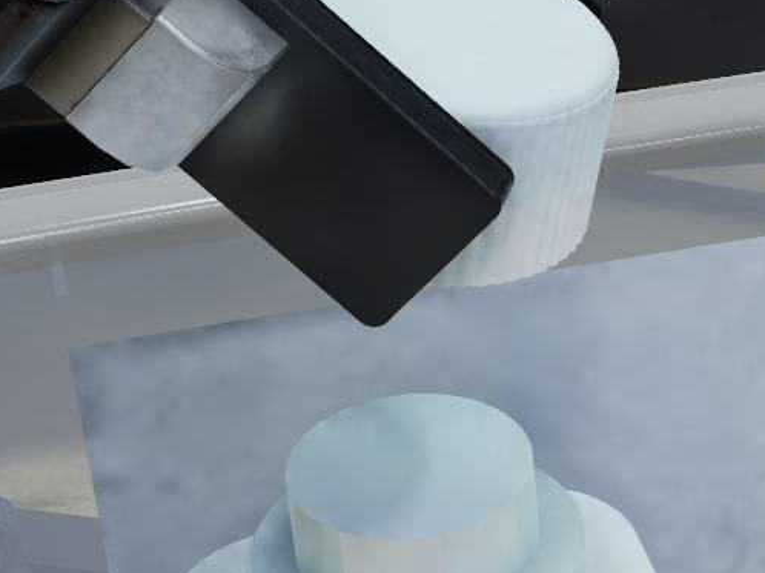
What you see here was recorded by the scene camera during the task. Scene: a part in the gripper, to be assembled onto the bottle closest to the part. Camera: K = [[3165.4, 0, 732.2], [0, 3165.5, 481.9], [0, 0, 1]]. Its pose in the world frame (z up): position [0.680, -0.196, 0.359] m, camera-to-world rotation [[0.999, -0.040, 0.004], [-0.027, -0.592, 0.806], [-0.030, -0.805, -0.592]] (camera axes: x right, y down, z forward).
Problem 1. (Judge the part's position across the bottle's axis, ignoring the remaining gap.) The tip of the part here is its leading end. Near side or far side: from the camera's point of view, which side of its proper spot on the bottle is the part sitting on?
Far side

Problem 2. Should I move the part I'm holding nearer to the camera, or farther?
I should move it nearer.

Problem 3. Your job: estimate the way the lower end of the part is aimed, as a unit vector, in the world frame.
[-0.25, -0.03, -0.97]

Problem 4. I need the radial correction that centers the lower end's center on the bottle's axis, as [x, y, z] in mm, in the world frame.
[-2.1, -4.1, 0.0]

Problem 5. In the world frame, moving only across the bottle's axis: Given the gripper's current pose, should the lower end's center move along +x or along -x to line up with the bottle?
-x

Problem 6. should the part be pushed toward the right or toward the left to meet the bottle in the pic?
toward the left

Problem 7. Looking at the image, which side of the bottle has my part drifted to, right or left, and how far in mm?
Right, 2.6 mm

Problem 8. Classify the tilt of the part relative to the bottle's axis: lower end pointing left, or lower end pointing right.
Left

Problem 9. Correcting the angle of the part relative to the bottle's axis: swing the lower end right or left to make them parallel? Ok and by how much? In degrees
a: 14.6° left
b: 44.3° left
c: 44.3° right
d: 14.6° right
d
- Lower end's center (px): [402, 188]
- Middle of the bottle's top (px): [409, 464]
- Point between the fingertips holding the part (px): [513, 159]
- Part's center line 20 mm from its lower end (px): [433, 23]
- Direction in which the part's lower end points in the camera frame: [-0.22, 0.81, 0.55]
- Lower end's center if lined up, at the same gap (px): [380, 209]
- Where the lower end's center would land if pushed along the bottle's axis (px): [429, 441]
